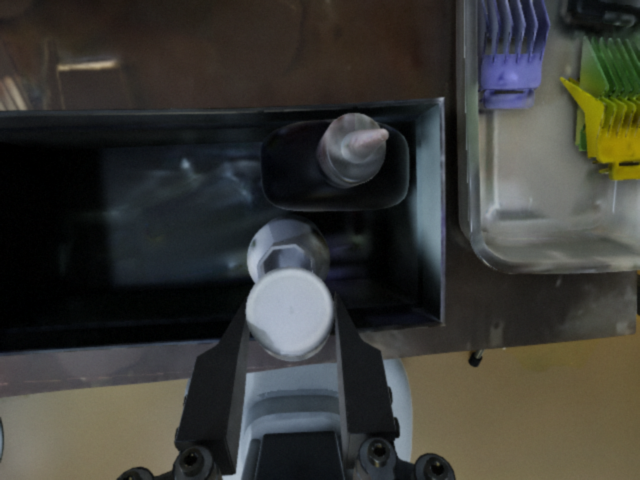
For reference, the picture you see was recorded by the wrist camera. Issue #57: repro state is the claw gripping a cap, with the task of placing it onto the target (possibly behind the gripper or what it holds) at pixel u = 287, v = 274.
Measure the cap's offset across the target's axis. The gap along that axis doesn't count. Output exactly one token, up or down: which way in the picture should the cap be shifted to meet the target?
up

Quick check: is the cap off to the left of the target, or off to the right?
It's off to the right.

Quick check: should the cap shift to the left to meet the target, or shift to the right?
It should shift to the left.

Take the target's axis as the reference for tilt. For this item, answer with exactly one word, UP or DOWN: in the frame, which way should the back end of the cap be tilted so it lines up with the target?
DOWN

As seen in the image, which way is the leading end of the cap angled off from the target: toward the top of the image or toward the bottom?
bottom

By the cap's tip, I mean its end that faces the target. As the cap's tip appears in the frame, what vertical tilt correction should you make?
Tip tilted up
